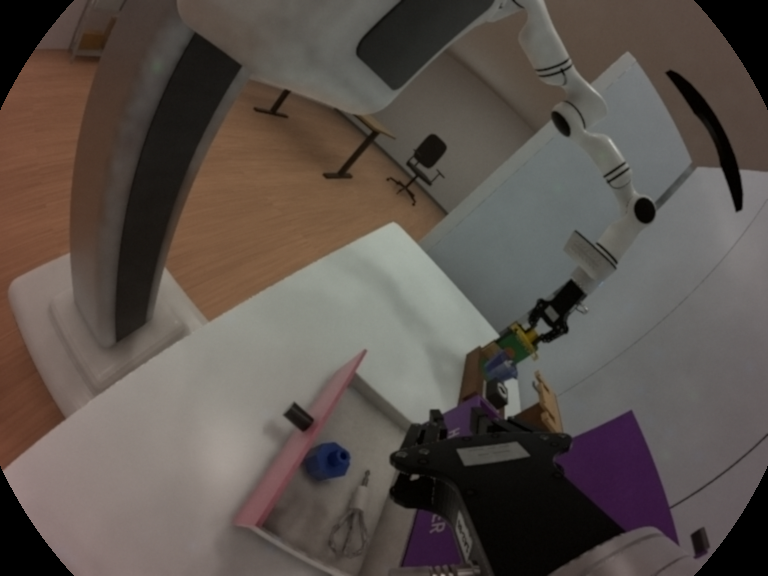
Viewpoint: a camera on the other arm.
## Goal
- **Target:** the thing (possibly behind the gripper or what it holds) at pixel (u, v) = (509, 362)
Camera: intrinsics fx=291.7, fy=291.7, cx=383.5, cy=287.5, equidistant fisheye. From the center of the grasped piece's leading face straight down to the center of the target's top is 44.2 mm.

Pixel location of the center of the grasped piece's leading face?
(522,343)
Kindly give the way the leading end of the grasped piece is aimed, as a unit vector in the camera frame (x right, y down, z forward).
[-0.78, 0.58, 0.23]
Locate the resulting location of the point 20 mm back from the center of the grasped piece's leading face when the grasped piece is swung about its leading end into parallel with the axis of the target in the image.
(530,338)
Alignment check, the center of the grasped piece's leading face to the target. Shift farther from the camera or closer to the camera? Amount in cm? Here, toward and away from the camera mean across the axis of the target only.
Hard to tell from this view: probably between 0.70 cm closer and 2.40 cm farther. I'd look again from closer, or from another side.
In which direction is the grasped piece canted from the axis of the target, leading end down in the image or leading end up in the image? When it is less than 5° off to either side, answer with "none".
none
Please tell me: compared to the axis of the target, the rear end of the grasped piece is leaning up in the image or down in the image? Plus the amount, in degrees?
1° up
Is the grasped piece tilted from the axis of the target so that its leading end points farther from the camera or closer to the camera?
Closer
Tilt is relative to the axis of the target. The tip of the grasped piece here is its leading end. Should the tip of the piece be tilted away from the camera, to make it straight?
Yes
